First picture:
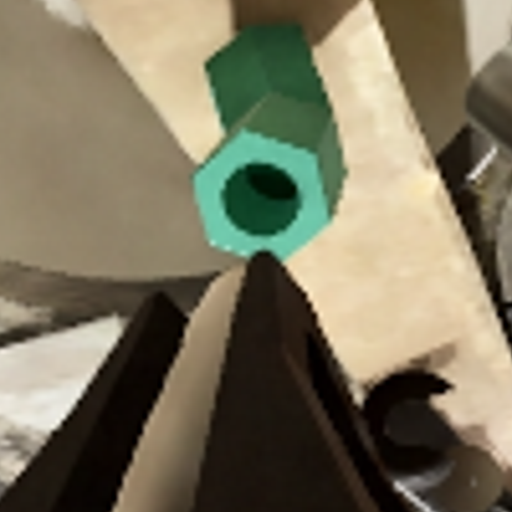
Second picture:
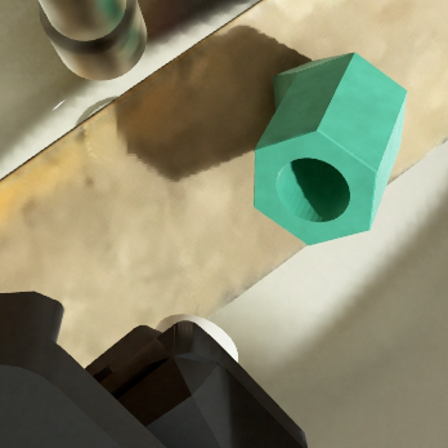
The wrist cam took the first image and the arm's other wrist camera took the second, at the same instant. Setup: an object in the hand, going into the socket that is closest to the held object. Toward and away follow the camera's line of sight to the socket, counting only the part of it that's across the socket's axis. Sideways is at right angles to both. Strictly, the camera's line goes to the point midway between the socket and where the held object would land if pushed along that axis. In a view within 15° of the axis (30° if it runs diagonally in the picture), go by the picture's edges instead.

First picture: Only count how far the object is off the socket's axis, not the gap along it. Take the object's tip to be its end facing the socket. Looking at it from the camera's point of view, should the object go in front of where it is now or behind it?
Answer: behind

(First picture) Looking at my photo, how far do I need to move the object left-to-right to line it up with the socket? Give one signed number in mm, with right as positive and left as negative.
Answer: -8.3 mm

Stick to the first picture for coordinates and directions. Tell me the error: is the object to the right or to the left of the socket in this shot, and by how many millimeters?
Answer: To the right, 8.3 millimeters
